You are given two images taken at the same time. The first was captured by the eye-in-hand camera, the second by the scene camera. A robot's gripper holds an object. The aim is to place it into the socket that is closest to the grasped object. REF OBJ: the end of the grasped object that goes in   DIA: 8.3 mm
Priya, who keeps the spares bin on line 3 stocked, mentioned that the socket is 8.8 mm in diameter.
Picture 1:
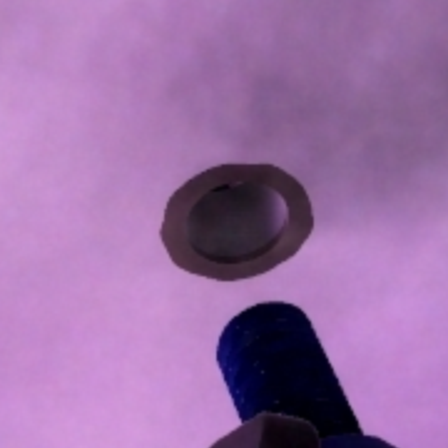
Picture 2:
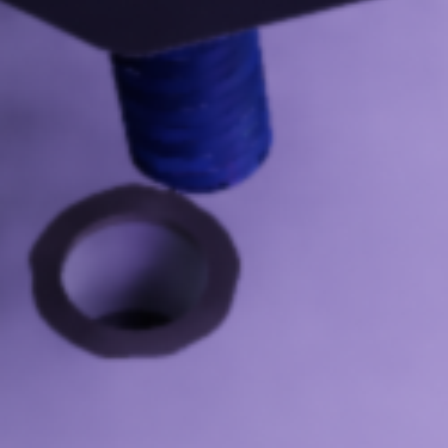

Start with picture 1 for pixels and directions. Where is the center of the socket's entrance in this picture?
[237, 223]
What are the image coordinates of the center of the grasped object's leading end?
[263, 339]
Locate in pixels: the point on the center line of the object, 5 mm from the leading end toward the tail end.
[277, 376]
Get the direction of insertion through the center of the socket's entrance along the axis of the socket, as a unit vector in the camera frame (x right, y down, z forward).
[-0.20, -0.56, 0.81]
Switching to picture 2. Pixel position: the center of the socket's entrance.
[134, 271]
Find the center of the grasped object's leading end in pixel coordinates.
[201, 144]
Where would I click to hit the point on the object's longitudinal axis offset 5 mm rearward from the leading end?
[190, 85]
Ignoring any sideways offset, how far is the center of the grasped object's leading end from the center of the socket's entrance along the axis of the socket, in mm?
10.1 mm
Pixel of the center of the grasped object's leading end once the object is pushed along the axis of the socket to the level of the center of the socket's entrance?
[196, 253]
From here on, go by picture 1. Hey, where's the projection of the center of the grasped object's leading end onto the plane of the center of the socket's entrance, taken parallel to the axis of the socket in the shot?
[240, 258]
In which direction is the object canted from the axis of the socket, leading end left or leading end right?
left
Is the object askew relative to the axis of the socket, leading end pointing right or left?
left
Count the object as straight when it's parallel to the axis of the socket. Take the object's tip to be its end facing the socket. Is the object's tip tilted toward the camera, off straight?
No.
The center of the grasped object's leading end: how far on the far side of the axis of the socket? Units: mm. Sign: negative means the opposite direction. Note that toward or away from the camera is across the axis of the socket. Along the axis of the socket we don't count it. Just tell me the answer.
3.9
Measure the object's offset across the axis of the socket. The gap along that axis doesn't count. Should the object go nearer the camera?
Yes
